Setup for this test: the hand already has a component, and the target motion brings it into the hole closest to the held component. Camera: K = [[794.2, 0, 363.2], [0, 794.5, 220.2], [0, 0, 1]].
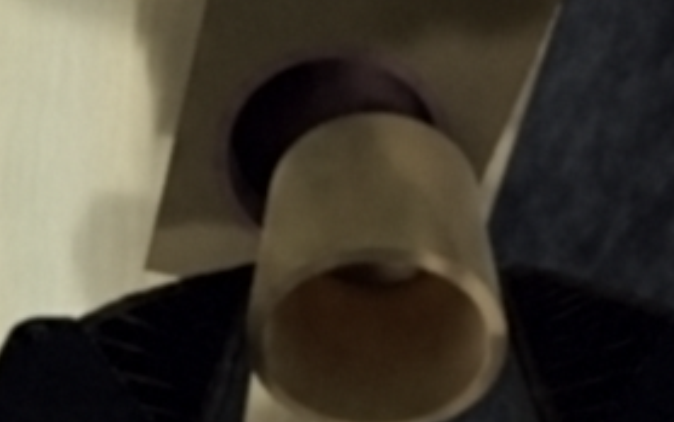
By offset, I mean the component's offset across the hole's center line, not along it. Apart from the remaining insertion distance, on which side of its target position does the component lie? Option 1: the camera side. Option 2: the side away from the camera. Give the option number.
2

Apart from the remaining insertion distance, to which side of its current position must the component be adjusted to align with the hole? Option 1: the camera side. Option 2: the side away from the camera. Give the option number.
1

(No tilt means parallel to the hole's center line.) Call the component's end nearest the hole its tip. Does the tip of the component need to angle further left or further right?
Further left

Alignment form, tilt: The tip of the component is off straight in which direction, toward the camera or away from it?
The tip is off straight by 6° toward the camera.

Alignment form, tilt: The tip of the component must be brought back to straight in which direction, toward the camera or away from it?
The tip must be brought back 6° away from the camera.

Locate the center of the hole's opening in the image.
(334, 161)

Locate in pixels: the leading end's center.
(373, 204)

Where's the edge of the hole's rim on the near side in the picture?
(316, 59)

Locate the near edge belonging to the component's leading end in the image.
(359, 112)

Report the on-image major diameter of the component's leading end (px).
208

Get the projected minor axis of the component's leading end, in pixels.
171

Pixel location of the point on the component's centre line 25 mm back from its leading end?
(374, 260)

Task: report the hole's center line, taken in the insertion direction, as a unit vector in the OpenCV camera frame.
[-0.08, -0.48, 0.87]

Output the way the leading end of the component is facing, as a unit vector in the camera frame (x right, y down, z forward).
[0.00, -0.59, 0.81]

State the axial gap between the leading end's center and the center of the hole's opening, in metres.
0.0049

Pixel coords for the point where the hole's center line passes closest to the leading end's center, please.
(335, 169)

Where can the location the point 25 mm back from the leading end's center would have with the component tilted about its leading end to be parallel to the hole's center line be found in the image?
(383, 250)

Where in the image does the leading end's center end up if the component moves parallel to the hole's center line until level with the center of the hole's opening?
(372, 196)

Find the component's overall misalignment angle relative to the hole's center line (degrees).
8
